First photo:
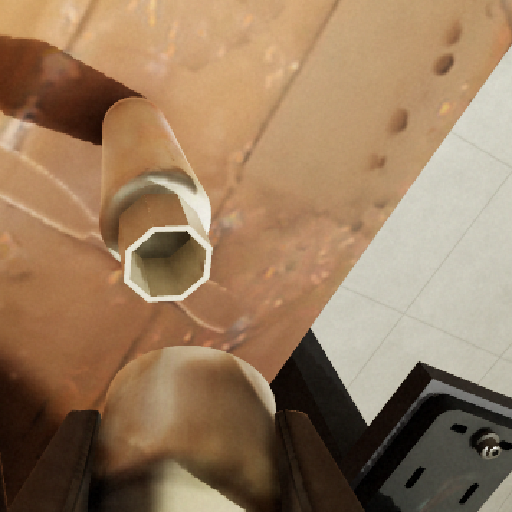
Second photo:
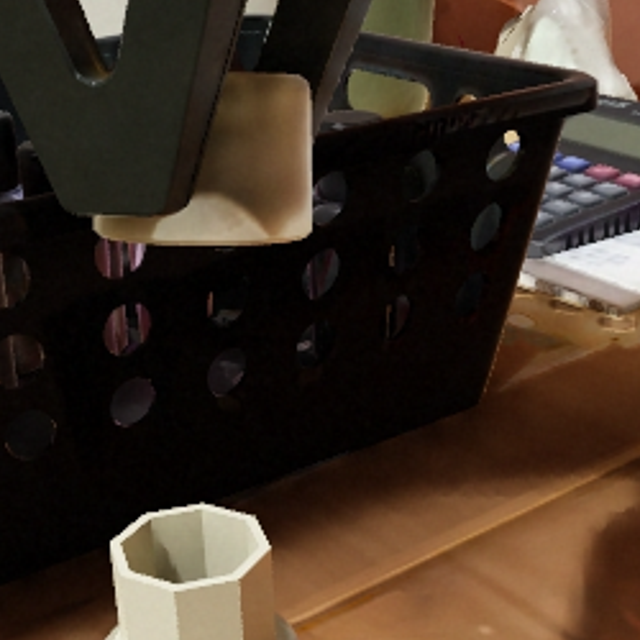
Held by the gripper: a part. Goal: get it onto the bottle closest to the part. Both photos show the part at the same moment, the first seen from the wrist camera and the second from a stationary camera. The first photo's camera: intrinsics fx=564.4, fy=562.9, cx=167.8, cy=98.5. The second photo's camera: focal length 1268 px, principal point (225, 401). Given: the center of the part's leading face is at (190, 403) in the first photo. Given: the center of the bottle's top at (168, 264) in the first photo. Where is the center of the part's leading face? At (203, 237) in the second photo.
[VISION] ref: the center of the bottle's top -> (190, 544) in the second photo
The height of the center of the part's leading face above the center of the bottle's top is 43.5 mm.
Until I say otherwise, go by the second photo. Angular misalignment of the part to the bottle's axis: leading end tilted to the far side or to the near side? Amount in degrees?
Near side, 14.0 degrees

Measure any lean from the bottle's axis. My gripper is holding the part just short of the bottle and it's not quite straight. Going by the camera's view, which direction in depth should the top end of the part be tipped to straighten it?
Toward the camera
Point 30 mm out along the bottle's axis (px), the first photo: (194, 356)

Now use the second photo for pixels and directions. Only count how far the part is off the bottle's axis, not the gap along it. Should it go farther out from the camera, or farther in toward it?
Farther in toward the camera, 1.5 mm.
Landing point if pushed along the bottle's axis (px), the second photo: (224, 536)
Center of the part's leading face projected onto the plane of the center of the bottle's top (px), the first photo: (152, 253)

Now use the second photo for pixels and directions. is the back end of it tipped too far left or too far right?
right

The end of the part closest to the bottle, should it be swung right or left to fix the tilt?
It should be swung right.
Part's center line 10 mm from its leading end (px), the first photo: (187, 462)
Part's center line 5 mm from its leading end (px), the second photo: (203, 197)
